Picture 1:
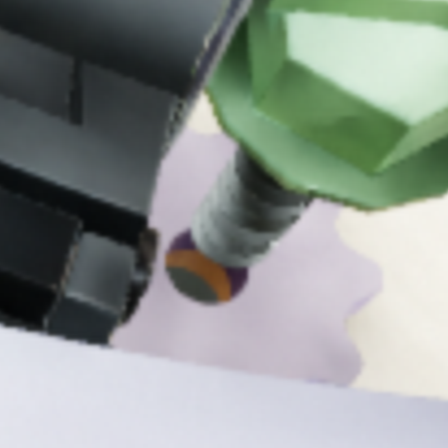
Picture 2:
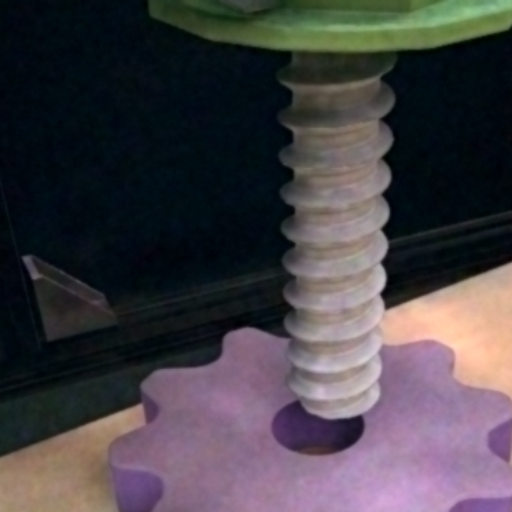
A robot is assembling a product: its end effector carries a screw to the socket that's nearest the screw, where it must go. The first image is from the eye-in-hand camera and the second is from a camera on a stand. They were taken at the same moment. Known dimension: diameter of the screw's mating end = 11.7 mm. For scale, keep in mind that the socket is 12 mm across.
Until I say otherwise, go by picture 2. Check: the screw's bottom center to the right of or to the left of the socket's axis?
right
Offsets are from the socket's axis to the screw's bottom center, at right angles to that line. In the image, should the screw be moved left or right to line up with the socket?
Left
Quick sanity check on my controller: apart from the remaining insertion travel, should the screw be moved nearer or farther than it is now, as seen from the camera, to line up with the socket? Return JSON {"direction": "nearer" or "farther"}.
{"direction": "farther"}
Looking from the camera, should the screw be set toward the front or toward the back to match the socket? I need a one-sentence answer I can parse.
It should be set toward the back.
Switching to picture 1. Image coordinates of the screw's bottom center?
x=225, y=233
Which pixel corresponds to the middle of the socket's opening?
x=207, y=265
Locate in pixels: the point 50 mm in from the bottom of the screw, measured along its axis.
x=360, y=48
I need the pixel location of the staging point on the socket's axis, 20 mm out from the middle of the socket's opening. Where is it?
x=251, y=209
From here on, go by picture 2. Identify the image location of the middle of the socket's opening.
x=317, y=424
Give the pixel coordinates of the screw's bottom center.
x=336, y=394
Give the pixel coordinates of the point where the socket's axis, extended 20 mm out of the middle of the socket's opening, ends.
x=314, y=288
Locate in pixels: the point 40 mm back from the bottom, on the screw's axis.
x=341, y=62
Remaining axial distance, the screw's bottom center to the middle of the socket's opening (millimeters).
5.8 mm
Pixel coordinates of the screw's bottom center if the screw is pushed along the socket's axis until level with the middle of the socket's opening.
x=337, y=430
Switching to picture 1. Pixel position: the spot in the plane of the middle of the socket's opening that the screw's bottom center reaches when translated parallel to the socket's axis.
x=214, y=249
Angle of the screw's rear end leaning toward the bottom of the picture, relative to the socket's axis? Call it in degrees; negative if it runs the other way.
-1
